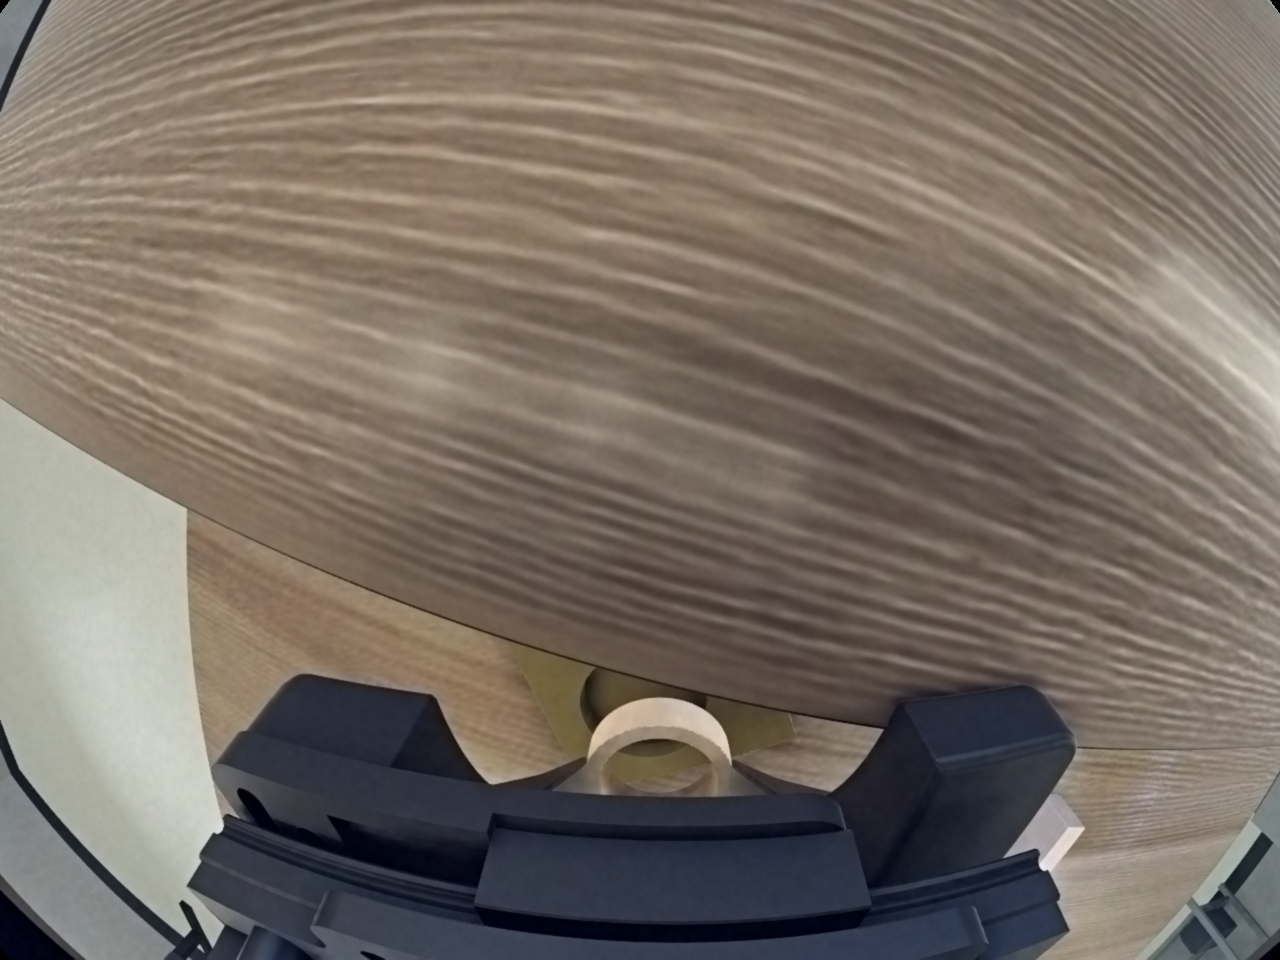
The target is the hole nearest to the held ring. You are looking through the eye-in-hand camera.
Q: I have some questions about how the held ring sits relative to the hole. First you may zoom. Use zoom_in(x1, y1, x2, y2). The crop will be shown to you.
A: zoom_in(520, 580, 820, 880)
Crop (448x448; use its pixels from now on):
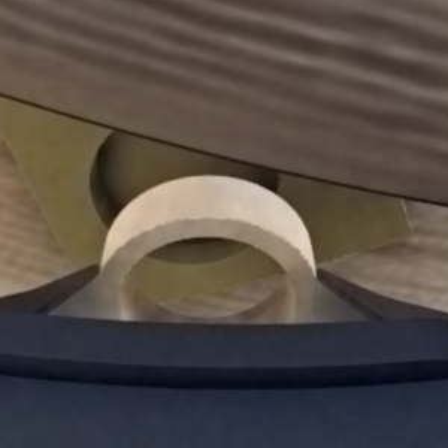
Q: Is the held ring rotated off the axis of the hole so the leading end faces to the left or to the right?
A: left
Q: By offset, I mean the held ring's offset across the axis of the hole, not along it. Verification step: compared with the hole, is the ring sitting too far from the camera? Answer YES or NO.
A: NO
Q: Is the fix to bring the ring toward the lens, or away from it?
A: Away from the lens, 6.4 mm.
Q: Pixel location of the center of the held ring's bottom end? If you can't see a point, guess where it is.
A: (207, 258)
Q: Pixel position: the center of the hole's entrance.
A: (183, 190)
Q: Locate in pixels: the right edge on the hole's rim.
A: (278, 202)
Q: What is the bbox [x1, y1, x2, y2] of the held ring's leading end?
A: [105, 175, 311, 331]
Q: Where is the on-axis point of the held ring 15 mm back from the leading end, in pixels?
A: (207, 305)
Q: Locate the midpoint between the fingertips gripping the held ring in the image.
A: (200, 285)
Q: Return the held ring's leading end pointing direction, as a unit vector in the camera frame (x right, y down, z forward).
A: [0.04, -0.15, 0.99]
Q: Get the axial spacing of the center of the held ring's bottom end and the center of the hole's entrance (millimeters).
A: 34.8 mm
